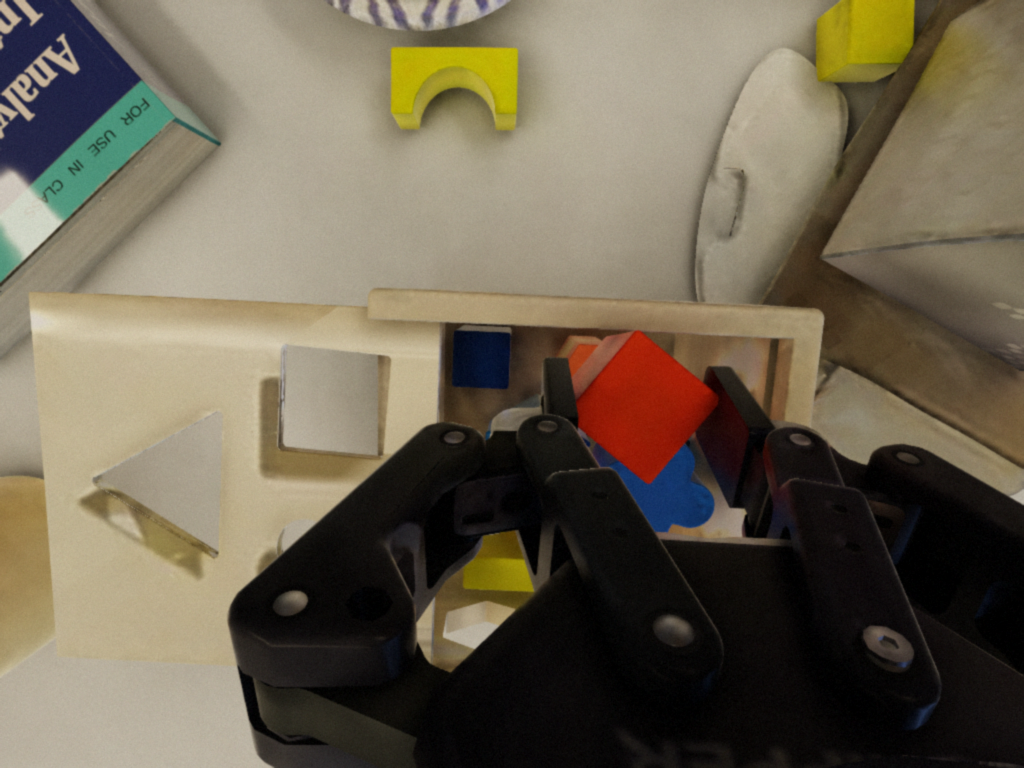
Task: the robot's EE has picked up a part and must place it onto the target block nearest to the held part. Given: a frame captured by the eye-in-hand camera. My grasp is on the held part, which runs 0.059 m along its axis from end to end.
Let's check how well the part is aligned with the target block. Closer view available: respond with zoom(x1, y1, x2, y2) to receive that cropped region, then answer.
zoom(490, 300, 690, 500)
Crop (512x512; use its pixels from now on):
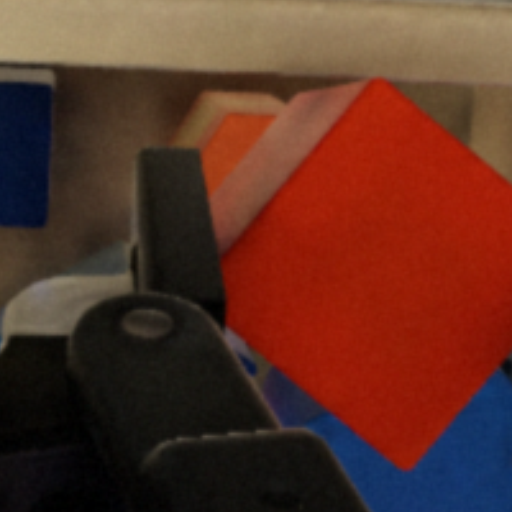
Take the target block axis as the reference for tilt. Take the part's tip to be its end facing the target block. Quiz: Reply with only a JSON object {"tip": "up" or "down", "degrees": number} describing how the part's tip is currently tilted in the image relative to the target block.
{"tip": "down", "degrees": 6}
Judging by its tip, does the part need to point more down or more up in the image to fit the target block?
up
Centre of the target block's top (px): (264, 185)
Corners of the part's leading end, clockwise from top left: (300, 86), (462, 221), (323, 386), (162, 252)
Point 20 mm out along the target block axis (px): (280, 202)
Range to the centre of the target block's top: 27.0 cm
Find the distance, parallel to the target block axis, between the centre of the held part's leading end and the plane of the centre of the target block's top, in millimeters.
Hard to tell from nearly end-on: about 46 to 74 mm. A side view would help.
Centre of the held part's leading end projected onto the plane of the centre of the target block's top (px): (263, 185)
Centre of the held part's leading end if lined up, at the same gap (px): (313, 238)
